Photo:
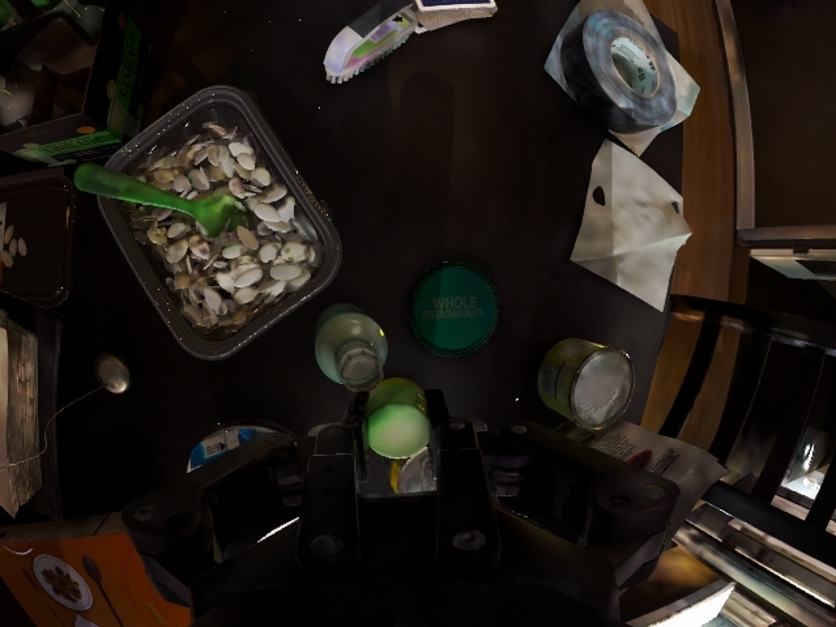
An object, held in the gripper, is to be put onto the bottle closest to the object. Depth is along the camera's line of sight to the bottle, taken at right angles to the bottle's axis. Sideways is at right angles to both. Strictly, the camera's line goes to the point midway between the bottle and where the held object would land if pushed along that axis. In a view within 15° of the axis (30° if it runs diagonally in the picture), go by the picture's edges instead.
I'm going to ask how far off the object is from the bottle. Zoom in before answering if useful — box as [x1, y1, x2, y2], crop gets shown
[330, 310, 470, 450]
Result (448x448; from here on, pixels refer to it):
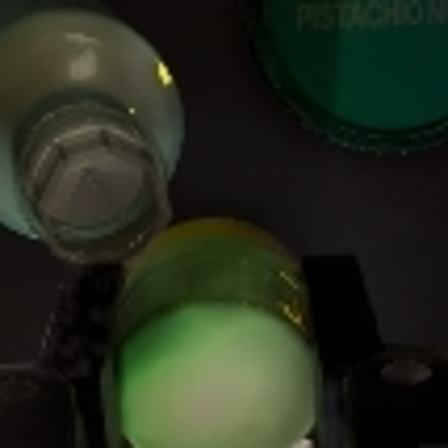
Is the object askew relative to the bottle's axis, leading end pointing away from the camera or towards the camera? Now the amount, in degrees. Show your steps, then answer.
Leading end at (213, 325)
10 mm back along its center line: (214, 361)
If it were straight, that would be at (229, 352)
The difference has a component of 1.8 px away from the camera
At about 7.55 px/mm, that's 1.8 / 7.55 = 0.2 mm
Its rear end leans asin(0.2 / 10) = 1° that way, so its leading end points towards the camera
Final answer: towards, 1 degree
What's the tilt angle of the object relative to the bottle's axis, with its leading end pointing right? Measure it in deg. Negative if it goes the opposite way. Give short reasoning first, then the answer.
Leading end at (213, 325)
10 mm back along its center line: (214, 361)
If it were straight, that would be at (229, 352)
The difference has a component of 17.5 px left
At about 8.3 px/mm, that's 17.5 / 8.3 = 2.1 mm
Its rear end leans asin(2.1 / 10) = 12° that way, so its leading end points right
Final answer: +12
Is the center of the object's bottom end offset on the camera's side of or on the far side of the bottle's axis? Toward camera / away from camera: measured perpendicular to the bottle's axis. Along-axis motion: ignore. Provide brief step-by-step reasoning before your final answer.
Leading end at (213, 325), bottle at (105, 211)
Gap along the axis ≈ 36.3 mm
Pushed straight on, it lands at (166, 246)
Its miss has a component of 60.1 px away from the camera
Scale that way ≈ 6.23 px/mm
Offset = 60.1 / 6.23 = 9.6 mm
Final answer: far side
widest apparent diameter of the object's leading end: 196 px
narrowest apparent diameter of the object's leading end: 173 px
